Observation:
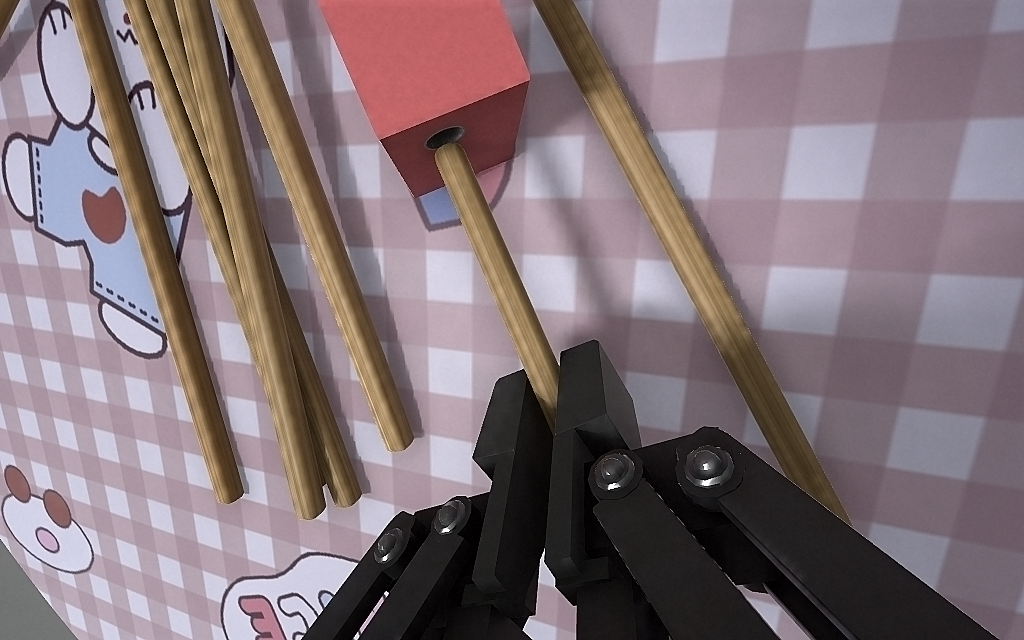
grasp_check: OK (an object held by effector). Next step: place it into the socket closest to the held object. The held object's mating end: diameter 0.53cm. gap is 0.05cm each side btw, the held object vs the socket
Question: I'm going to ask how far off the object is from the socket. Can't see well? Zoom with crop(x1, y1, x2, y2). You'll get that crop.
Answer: crop(360, 90, 560, 290)
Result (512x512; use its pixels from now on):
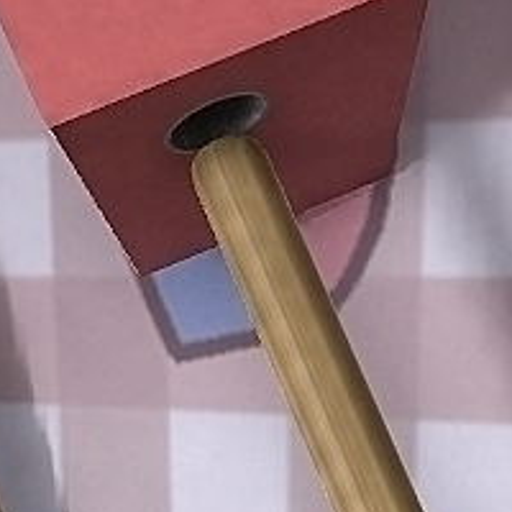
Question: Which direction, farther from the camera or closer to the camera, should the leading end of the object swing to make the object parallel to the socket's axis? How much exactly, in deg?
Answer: 1 deg farther
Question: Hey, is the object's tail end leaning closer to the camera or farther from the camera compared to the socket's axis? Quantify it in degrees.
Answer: 1 deg farther
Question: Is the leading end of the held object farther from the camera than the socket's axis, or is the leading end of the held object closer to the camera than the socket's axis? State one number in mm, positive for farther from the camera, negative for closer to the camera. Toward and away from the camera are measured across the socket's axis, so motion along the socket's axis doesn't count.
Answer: 3.3
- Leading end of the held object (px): (221, 148)
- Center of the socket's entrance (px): (217, 123)
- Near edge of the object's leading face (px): (215, 135)
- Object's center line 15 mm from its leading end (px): (314, 362)
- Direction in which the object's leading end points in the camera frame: [-0.40, -0.91, -0.08]
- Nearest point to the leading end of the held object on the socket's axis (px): (219, 127)
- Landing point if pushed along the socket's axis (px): (219, 144)
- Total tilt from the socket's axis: 1 deg
